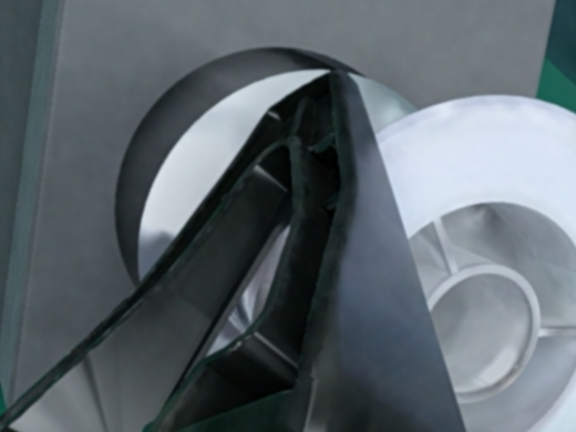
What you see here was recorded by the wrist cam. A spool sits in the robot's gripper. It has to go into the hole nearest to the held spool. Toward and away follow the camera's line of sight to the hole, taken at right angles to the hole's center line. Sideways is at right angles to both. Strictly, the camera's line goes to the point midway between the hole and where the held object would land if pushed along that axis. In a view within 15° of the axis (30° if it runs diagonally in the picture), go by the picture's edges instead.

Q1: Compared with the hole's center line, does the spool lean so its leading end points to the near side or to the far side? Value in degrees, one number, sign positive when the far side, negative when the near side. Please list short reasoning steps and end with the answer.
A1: If it were straight, the spool would be seen about 23° from end-on
It's seen about 30° from end-on
Its tail end leans 30 - 23 = 7° to the far side, so its leading end points to the near side
Final answer: -7

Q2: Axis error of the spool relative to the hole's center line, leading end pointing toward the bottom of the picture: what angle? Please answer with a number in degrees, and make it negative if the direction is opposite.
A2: -1

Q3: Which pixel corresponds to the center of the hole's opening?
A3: (276,208)

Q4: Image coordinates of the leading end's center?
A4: (308,243)

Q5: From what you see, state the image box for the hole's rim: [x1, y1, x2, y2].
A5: [115, 48, 423, 360]

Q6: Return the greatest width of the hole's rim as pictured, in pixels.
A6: 318

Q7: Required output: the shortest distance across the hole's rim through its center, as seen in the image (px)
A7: 303

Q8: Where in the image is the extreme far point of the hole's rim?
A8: (405,273)

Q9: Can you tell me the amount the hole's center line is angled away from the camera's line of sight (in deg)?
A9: 20

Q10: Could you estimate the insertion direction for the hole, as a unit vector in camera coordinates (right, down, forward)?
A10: [-0.31, -0.20, 0.93]

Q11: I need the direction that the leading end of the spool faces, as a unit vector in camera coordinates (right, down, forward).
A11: [-0.40, -0.26, 0.88]

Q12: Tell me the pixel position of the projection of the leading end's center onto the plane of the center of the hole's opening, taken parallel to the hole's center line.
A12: (269,223)
